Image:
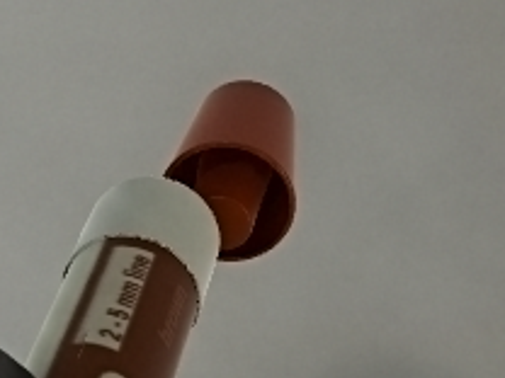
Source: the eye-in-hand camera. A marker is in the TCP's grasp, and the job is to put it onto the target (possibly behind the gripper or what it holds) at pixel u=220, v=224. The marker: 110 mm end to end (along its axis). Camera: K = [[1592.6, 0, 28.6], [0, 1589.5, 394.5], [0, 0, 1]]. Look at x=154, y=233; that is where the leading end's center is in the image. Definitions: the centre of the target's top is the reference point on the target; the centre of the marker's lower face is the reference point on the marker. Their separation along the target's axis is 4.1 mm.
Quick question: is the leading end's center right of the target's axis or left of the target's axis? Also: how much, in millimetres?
8.2 mm left
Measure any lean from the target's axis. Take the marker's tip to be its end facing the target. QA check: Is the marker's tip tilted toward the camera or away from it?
The tip is tilted 2.4° away from the camera.
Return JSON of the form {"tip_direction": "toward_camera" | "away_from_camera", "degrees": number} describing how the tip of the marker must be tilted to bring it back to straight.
{"tip_direction": "toward_camera", "degrees": 2.4}
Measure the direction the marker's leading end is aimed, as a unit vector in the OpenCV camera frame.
[0.24, -0.56, 0.79]
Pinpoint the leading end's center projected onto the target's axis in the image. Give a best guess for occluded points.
x=216, y=240
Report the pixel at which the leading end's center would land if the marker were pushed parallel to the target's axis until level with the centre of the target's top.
x=159, y=217
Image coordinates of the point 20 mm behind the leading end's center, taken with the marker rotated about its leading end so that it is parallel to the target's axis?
x=129, y=317
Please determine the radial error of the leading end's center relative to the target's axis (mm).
8.3
